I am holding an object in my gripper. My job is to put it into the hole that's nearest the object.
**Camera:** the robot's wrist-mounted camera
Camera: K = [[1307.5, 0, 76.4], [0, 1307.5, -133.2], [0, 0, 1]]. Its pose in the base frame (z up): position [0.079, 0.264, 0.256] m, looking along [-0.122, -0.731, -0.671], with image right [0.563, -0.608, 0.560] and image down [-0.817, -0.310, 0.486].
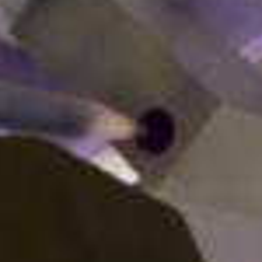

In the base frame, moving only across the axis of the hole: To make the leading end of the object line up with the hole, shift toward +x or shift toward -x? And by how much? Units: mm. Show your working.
Move toward the bottom of the picture ≈ -0.4 mm, along [-0.90, 0.00, 0.43]
Move away from the viewer ≈ 0.2 mm, along [-0.43, 0.00, -0.90]
x: -0.4 × -0.9 + 0.2 × -0.43 = 0.3 mm
Final answer: +x, 0.3 mm

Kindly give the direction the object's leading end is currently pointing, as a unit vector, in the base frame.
[-0.01, -0.99, -0.13]

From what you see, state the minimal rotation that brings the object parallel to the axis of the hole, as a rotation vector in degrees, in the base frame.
[-8, 0, 0]

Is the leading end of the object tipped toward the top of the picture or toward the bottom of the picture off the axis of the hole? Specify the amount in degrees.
up, 3°

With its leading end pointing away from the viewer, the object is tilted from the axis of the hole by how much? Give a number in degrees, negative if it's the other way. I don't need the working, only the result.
7

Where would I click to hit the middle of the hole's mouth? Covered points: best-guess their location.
[154, 131]

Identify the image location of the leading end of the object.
[146, 131]

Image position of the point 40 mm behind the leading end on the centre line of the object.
[24, 110]

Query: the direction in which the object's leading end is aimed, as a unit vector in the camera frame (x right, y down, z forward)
[0.52, 0.25, 0.82]

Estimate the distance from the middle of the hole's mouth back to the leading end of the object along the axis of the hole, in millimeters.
2.9 mm

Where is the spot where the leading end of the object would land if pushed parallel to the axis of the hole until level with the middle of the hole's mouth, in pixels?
[155, 133]

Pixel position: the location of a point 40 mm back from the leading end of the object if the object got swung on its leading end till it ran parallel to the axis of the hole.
[3, 90]

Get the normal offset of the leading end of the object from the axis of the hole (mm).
0.4 mm
